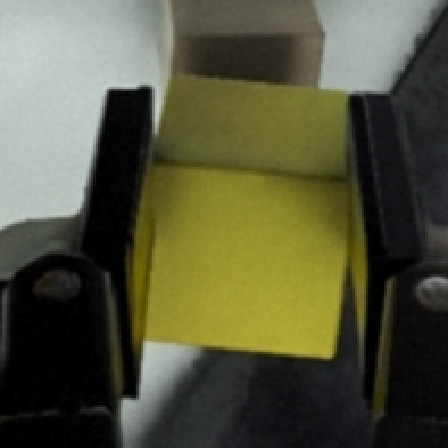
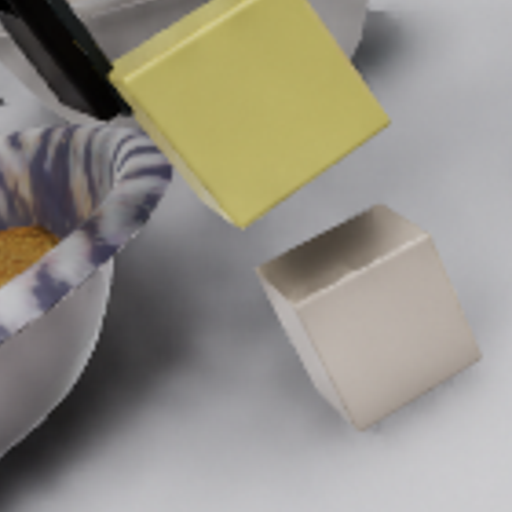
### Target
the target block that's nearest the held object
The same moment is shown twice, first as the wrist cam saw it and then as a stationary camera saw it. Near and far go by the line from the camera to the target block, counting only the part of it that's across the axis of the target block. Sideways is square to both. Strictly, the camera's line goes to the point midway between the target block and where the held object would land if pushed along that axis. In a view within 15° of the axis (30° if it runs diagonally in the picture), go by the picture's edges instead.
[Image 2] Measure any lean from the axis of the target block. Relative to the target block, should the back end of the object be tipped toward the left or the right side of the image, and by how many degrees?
Toward the right side, 11 degrees
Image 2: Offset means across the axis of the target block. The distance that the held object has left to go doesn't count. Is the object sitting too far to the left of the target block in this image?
Yes
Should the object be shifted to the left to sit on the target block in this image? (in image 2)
No
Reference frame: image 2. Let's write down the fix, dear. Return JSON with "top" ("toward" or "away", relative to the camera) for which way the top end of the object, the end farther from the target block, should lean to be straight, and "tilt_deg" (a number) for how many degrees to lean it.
{"top": "toward", "tilt_deg": 6}
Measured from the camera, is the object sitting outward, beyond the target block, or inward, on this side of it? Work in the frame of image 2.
Inward
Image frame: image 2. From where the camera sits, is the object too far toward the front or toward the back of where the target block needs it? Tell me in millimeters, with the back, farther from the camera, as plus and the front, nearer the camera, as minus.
-2.2 mm
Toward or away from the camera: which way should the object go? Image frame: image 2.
Away from the camera
